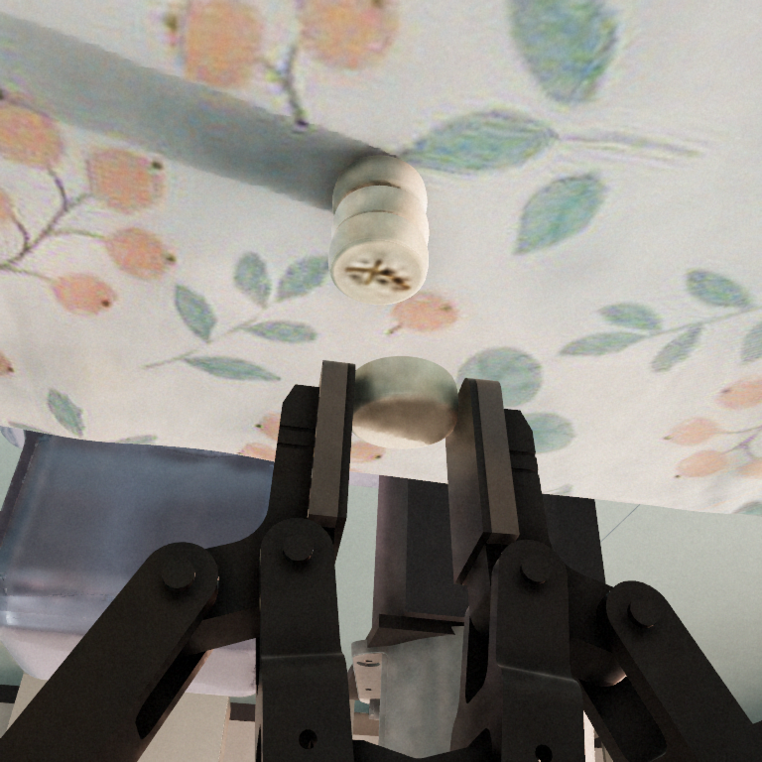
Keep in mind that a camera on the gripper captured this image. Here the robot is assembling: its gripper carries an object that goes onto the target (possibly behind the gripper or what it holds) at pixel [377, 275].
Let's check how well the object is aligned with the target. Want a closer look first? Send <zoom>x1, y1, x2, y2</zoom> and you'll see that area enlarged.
<zoom>240, 150, 510, 420</zoom>
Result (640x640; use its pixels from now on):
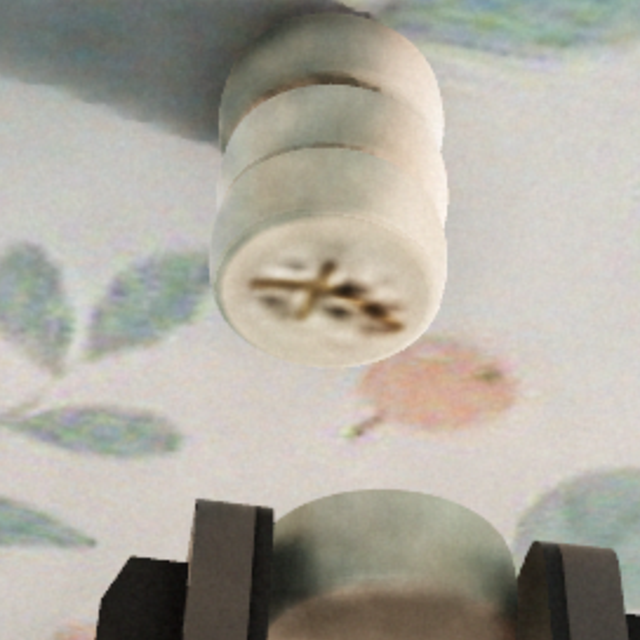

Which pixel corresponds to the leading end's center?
[383, 557]

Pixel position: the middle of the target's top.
[326, 297]

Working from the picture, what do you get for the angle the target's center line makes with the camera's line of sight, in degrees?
47°

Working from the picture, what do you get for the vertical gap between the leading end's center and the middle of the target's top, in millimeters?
32.3 mm

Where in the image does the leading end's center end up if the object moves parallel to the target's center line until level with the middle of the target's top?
[391, 301]

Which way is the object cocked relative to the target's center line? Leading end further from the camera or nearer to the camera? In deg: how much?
Nearer, 2°

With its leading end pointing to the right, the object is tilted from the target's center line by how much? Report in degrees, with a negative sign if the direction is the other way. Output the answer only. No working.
-1

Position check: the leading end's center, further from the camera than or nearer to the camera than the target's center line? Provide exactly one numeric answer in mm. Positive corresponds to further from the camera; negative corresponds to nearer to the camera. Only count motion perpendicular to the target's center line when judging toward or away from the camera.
0.2
